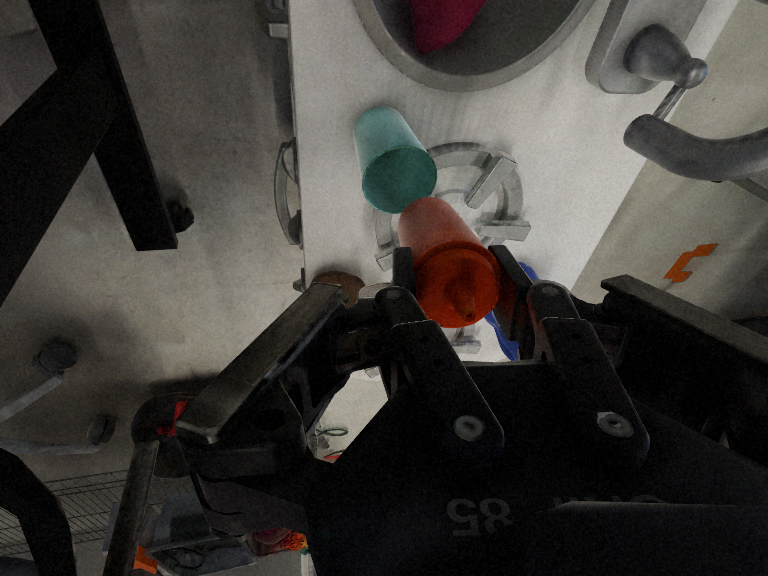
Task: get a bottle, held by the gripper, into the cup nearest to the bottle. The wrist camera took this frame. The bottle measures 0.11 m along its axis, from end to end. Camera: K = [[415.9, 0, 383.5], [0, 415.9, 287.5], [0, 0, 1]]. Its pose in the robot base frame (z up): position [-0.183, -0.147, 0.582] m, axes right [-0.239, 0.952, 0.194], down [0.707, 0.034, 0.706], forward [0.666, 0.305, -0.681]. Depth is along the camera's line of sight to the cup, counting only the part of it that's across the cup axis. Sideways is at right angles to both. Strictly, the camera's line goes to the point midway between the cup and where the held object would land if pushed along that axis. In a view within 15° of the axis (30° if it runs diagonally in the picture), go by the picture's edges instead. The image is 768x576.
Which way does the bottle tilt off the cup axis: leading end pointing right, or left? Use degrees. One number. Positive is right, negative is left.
0
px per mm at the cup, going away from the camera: 1.4
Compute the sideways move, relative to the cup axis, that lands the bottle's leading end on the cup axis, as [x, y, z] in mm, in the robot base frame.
[-2.0, -7.1, 0.0]
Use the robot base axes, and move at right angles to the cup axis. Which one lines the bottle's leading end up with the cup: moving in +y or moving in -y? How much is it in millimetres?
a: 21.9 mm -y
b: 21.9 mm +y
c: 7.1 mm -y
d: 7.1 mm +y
c
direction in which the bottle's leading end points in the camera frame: [-0.02, -0.40, 0.92]
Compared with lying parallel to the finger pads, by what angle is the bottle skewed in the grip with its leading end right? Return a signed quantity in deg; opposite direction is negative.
-1
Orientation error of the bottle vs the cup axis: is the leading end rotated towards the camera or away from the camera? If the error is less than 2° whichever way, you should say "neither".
away
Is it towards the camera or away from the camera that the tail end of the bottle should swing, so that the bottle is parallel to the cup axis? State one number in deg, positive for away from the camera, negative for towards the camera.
+24
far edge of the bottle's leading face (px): (438, 253)
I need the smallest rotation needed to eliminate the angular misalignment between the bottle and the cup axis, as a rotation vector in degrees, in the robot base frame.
[-14, 20, 0]
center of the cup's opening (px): (400, 182)
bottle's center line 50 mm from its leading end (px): (441, 256)
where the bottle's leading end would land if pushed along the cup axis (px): (410, 186)
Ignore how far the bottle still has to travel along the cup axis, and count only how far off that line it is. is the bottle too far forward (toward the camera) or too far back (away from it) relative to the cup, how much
too far back, 5.7 mm
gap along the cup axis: 41.5 mm
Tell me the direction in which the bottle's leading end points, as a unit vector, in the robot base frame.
[0.34, 0.24, -0.91]
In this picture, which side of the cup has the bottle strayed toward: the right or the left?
It has strayed toward the right.
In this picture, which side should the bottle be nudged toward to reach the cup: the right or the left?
It should be nudged toward the left.
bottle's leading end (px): (427, 226)
